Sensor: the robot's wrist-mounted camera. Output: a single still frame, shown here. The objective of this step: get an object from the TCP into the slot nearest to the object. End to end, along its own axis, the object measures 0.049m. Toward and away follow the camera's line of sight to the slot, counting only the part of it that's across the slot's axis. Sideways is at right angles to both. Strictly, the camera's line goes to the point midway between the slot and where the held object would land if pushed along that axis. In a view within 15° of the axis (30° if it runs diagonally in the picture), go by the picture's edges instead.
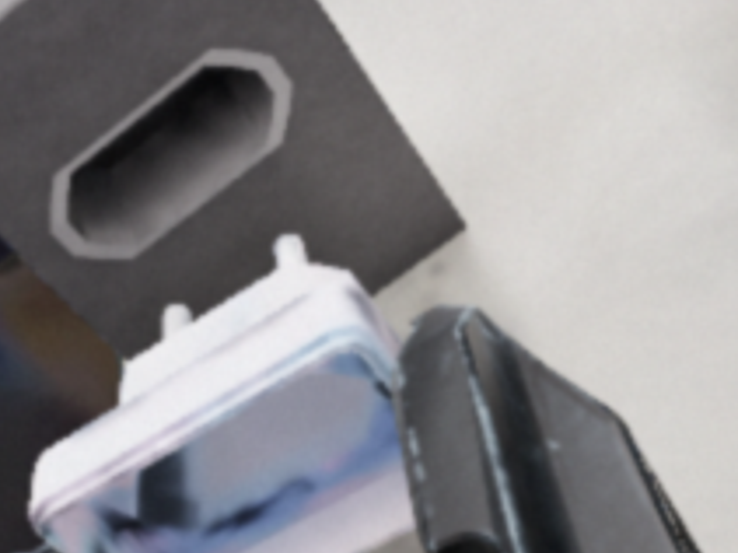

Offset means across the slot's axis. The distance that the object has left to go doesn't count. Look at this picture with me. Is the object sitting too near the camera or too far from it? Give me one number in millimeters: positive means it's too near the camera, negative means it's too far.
-8.6 mm
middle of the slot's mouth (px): (169, 159)

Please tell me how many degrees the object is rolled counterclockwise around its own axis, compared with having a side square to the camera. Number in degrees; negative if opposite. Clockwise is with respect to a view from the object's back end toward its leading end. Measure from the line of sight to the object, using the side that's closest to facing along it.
30

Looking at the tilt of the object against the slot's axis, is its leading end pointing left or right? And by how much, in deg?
right, 10 deg
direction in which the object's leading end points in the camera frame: [-0.05, -0.61, 0.79]
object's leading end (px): (231, 275)
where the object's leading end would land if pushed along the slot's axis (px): (196, 202)
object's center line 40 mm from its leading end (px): (250, 458)
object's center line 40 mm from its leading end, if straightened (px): (312, 448)
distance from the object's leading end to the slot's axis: 8.6 mm
